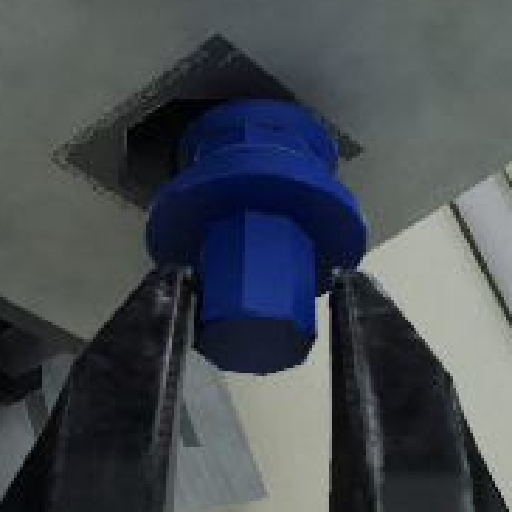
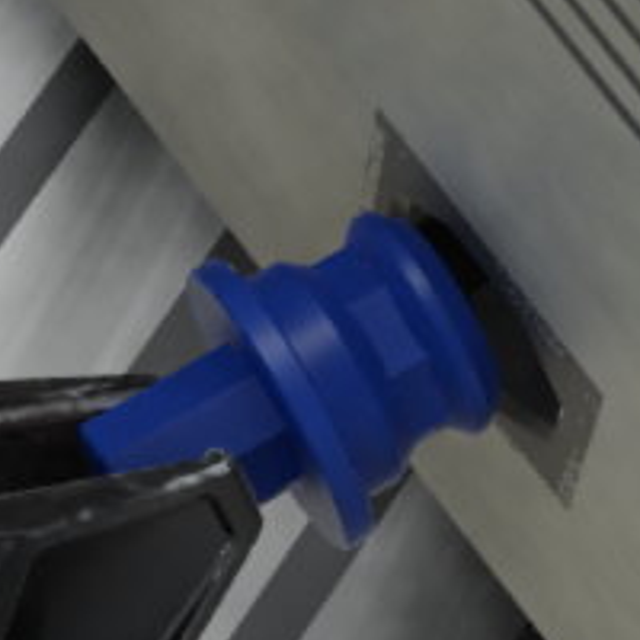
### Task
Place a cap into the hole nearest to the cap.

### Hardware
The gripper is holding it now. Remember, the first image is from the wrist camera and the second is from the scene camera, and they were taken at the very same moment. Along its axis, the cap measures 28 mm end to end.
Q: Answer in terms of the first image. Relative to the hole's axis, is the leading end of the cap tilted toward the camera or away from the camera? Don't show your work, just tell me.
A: away
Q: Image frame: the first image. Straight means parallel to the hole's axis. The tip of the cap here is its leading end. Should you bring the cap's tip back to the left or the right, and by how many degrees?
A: The left, 6.5°
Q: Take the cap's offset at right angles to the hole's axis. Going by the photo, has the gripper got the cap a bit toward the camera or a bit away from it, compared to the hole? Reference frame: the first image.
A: A bit toward the camera, 5.1 mm.
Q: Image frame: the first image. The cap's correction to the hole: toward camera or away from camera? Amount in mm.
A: Away from camera, 5.1 mm.
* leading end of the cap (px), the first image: (258, 144)
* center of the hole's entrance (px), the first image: (201, 159)
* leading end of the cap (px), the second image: (449, 306)
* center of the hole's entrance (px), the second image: (475, 318)
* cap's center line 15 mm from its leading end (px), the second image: (270, 409)
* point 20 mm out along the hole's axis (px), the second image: (255, 468)
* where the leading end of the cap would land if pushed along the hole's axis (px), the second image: (486, 281)
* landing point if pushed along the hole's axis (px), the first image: (255, 124)
